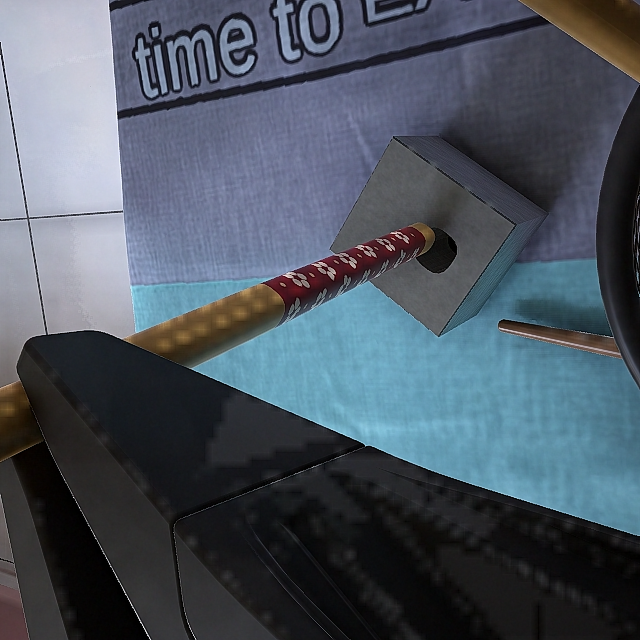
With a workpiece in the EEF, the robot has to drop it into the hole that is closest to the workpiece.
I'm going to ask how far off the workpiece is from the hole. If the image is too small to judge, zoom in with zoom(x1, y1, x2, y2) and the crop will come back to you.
zoom(350, 180, 490, 320)
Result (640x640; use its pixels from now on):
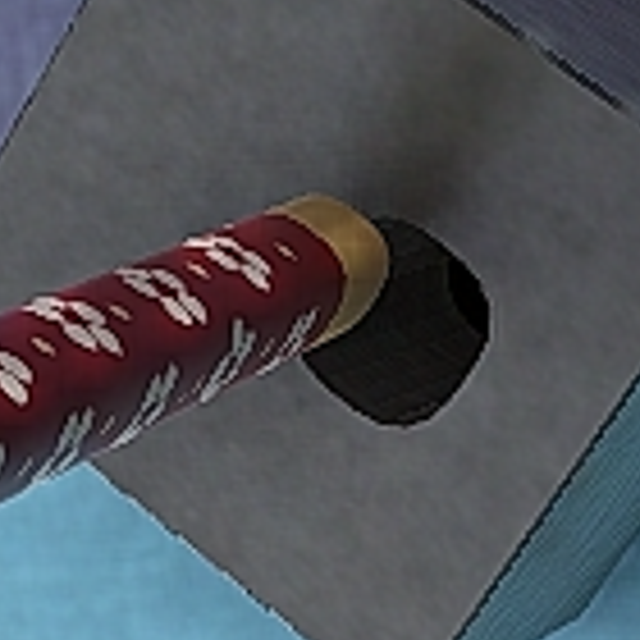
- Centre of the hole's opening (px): [390, 322]
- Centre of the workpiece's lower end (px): [328, 261]
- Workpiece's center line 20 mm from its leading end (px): [208, 315]
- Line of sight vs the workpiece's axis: 20.6°
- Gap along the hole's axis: 3.2 mm
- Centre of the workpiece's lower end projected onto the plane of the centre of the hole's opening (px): [350, 255]
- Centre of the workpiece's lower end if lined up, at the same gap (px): [369, 329]

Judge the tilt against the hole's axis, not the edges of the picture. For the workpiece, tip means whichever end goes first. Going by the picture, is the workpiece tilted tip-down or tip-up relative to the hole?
tip-up

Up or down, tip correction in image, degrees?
Down 2.9°

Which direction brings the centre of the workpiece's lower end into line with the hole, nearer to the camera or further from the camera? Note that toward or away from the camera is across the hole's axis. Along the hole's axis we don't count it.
Nearer

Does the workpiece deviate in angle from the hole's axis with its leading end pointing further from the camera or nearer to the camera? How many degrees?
Further, 4.1°

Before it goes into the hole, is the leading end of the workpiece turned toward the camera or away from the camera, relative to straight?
away

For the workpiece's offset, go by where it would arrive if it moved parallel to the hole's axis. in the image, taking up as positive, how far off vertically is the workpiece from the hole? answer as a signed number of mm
+4.5 mm
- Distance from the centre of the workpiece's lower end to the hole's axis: 4.7 mm
